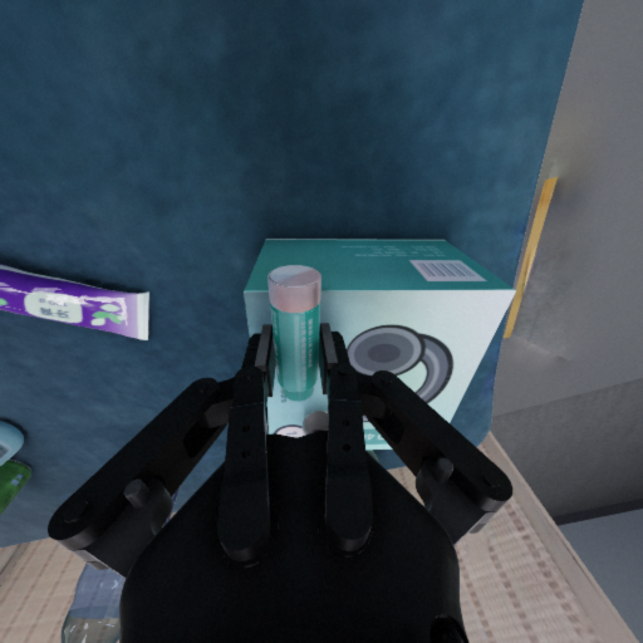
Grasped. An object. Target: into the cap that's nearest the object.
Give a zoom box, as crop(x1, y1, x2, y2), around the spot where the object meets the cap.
crop(160, 270, 390, 500)
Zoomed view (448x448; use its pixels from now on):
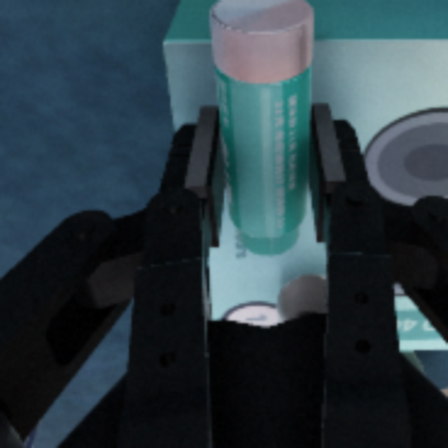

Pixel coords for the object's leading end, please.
[269, 230]

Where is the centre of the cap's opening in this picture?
[311, 300]

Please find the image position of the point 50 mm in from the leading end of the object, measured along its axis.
[265, 107]

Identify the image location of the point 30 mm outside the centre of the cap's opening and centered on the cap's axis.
[313, 245]

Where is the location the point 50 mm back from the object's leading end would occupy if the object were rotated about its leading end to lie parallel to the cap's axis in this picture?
[266, 105]

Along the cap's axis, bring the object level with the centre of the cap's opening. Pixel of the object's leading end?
[270, 299]

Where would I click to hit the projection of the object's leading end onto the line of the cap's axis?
[314, 232]

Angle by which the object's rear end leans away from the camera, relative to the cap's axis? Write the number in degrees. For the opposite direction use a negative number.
-1
